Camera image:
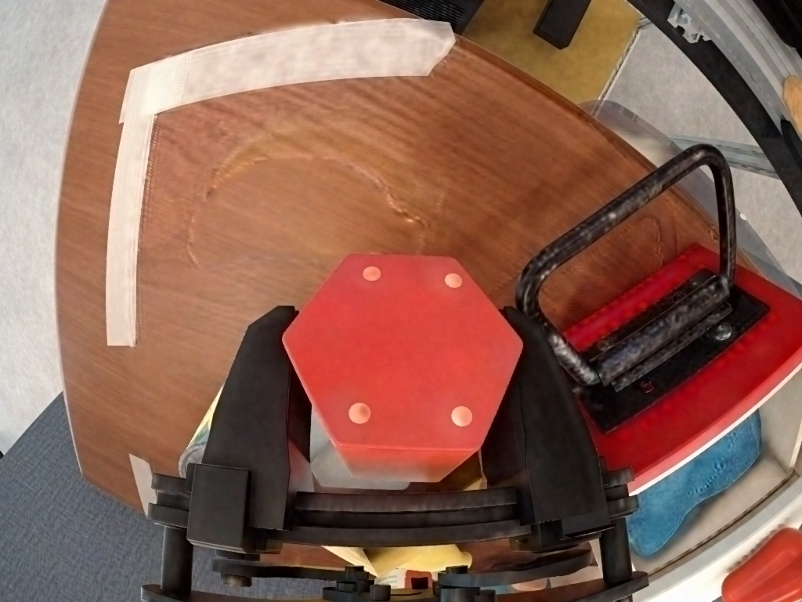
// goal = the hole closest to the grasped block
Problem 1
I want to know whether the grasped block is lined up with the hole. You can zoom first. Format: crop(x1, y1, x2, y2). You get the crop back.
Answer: crop(180, 220, 530, 570)
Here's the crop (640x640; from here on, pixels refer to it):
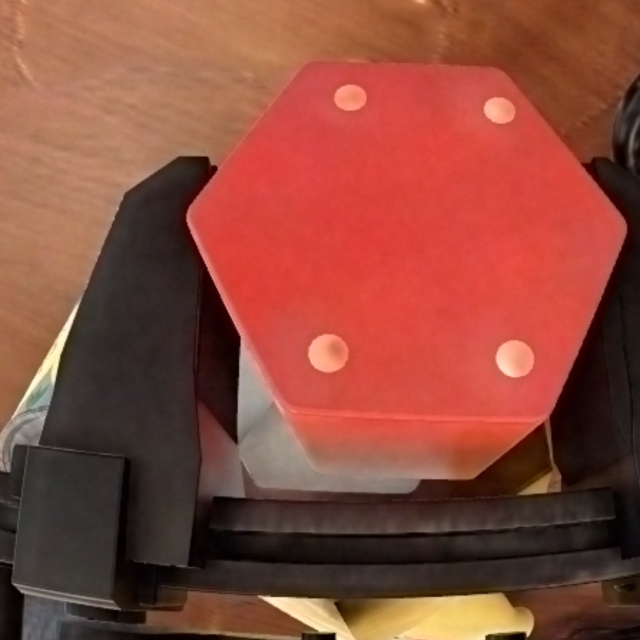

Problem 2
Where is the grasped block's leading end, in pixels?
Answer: [393, 350]

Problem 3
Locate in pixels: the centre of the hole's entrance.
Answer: [337, 380]

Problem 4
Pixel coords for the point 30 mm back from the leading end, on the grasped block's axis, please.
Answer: [405, 264]

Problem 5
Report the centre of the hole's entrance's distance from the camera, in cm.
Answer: 10.9 cm

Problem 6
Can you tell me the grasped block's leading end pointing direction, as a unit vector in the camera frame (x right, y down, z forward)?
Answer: [-0.06, 0.56, 0.83]

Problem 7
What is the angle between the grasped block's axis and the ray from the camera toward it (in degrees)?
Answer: 17°

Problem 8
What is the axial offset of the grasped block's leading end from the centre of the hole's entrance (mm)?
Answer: 8.5 mm

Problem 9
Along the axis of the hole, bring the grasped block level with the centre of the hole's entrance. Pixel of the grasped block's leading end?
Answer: [396, 381]

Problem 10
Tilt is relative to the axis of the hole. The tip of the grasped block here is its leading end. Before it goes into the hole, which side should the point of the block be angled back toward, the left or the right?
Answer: It should be angled back toward the right.

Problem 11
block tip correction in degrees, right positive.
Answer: 3

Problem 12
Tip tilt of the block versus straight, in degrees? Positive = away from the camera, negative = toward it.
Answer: +18°

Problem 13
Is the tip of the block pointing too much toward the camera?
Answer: No

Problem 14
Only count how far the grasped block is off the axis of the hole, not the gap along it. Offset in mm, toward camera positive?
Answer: 2.0 mm

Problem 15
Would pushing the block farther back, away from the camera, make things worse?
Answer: No
